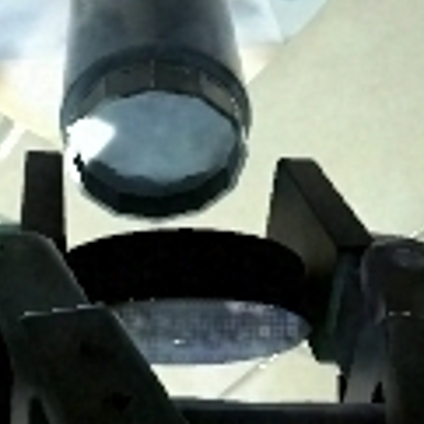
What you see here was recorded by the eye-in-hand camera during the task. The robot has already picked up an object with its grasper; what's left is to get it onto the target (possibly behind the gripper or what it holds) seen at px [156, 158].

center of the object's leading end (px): (175, 271)
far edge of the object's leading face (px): (178, 306)
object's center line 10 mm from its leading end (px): (177, 326)
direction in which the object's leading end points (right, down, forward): [0.03, -0.90, 0.44]
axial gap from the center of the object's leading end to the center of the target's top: 3.50 cm
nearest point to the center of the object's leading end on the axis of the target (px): (163, 281)
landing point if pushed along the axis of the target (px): (166, 148)
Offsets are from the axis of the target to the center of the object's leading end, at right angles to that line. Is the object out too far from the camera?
No
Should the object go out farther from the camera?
Yes
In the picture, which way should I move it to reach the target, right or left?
left
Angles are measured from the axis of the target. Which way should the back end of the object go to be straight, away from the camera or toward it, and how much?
Toward the camera, 24 degrees.
